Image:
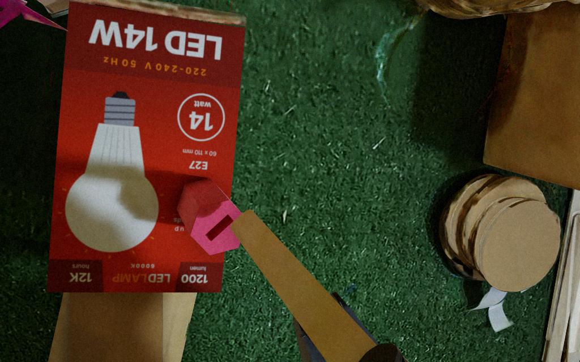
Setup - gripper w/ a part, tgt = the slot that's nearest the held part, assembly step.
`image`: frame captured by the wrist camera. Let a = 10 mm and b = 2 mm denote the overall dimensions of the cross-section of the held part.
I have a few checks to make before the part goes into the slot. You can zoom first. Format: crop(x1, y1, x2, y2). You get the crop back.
crop(180, 180, 290, 290)
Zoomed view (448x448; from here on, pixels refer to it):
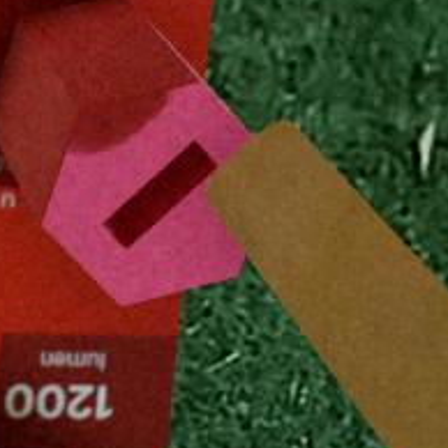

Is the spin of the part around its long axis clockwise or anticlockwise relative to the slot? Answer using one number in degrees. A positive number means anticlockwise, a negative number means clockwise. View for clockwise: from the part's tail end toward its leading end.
-1

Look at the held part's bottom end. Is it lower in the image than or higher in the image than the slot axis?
higher

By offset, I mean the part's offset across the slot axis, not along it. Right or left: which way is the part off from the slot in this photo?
It's off to the right.

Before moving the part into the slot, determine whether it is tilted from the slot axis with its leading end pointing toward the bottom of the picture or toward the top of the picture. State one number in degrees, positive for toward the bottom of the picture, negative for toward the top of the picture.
-1

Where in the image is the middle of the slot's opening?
(160, 195)

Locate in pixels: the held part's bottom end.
(246, 156)

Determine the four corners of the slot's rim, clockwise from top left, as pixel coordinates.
(100, 224), (194, 139), (219, 166), (126, 250)

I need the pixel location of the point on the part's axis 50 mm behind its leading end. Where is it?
(412, 358)

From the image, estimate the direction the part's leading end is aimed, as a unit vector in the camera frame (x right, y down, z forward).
[-0.30, -0.22, 0.93]

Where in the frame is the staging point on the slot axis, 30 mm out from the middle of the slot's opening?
(229, 296)

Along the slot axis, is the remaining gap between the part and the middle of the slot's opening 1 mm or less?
no

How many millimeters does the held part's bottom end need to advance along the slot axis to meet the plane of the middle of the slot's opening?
11.5 mm

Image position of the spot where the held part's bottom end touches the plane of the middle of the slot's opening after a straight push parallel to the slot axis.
(219, 124)
